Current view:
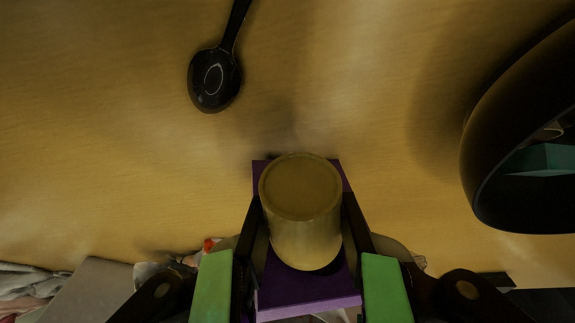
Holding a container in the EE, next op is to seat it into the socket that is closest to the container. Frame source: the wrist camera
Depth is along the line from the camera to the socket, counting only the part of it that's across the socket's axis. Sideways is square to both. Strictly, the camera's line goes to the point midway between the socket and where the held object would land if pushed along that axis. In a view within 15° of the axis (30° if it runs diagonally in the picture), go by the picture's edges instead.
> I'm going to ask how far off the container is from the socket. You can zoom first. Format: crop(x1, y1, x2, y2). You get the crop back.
crop(230, 153, 400, 323)
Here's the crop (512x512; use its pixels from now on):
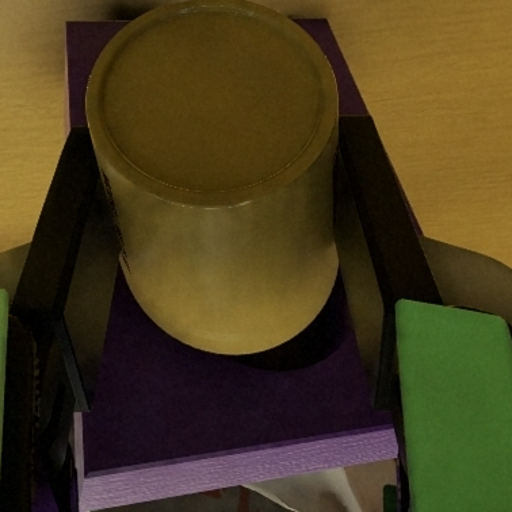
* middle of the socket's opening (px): (259, 248)
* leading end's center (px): (226, 232)
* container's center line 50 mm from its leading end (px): (208, 87)
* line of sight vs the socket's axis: 28.5°
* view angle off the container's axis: 24.2°
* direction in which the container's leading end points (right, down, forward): [0.12, 0.68, 0.73]
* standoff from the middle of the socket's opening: 12 mm
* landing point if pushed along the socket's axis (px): (215, 256)
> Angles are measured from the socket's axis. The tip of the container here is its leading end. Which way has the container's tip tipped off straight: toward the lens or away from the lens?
Away from the lens, by 8.2°.
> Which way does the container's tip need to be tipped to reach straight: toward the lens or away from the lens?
Toward the lens, by 8.2°.
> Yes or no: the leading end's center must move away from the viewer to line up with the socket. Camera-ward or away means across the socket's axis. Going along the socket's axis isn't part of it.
yes
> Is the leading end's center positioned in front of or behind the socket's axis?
in front
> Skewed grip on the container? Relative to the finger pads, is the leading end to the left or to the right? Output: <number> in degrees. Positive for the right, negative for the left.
0.4
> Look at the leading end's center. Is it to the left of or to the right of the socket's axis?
left
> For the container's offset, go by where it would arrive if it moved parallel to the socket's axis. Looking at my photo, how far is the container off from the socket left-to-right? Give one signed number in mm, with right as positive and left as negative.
-8 mm
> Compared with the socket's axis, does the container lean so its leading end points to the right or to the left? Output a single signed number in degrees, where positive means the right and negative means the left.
12.1
